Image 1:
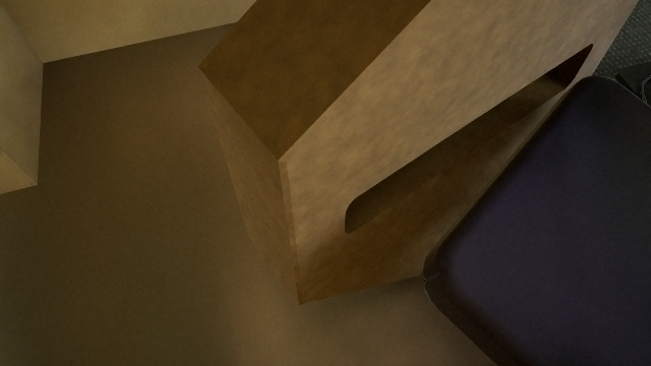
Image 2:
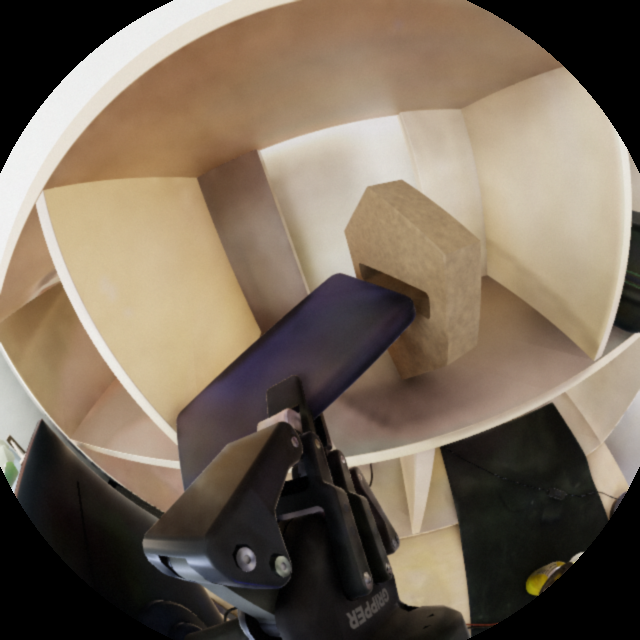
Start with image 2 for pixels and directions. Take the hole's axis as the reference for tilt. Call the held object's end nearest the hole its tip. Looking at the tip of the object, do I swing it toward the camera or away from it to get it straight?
Toward
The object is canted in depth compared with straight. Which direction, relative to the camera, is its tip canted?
Away from the camera
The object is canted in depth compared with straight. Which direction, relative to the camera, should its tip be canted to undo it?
Toward the camera
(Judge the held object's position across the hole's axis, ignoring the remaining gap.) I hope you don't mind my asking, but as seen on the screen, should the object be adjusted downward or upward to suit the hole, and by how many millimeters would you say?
Downward, 2.6 mm
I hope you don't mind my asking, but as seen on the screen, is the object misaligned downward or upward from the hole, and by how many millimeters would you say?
Upward, 2.6 mm
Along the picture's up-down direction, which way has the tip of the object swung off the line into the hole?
Upward
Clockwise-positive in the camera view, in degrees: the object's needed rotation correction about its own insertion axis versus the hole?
-3.8°
